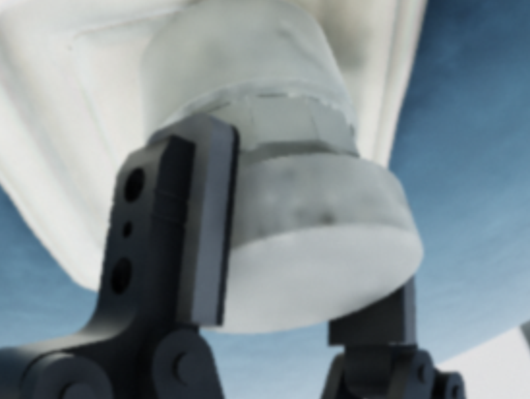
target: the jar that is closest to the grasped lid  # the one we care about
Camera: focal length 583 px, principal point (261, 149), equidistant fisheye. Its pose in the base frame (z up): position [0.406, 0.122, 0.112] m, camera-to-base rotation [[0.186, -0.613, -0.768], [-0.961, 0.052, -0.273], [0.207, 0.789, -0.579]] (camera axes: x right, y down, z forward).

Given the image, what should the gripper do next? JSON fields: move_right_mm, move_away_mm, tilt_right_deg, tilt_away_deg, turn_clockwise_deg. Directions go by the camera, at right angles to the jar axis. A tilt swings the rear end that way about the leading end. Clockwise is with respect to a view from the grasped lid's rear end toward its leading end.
{"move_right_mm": -2.5, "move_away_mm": -0.4, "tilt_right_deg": 2, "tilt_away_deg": -1, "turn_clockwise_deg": 0}
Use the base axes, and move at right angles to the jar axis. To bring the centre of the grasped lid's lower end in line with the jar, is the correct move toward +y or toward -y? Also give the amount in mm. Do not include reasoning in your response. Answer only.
3 mm +y
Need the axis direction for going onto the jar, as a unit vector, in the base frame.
[0.00, 0.00, -1.00]
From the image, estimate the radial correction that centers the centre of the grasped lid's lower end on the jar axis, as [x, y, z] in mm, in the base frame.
[-0.4, 2.5, 0.0]
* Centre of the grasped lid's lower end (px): (284, 224)
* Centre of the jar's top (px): (267, 206)
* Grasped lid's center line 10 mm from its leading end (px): (293, 265)
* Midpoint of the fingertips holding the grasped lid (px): (292, 183)
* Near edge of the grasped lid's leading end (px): (268, 158)
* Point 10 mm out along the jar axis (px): (277, 245)
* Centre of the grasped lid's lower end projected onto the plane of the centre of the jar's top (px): (278, 204)
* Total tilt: 2.0°
